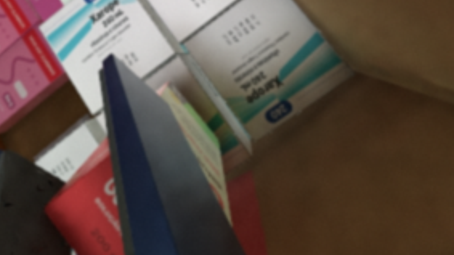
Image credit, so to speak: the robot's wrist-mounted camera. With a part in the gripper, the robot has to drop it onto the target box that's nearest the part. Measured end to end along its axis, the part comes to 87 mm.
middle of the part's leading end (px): (169, 129)
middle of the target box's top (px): (168, 135)
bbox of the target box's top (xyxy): [94, 53, 253, 220]
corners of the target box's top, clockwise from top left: (94, 117), (179, 53), (253, 157), (158, 220)
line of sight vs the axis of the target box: 19°
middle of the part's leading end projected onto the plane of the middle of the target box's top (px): (172, 126)
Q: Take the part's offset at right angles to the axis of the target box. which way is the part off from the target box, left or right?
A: right
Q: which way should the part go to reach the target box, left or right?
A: left
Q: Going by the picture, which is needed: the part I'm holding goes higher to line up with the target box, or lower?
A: lower
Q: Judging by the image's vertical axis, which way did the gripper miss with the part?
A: Up
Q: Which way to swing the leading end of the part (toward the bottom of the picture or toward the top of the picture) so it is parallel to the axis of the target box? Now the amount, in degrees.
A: down, 4°
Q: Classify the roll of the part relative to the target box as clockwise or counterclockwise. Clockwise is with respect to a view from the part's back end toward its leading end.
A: counterclockwise
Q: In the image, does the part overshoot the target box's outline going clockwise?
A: No.
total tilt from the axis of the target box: 8°
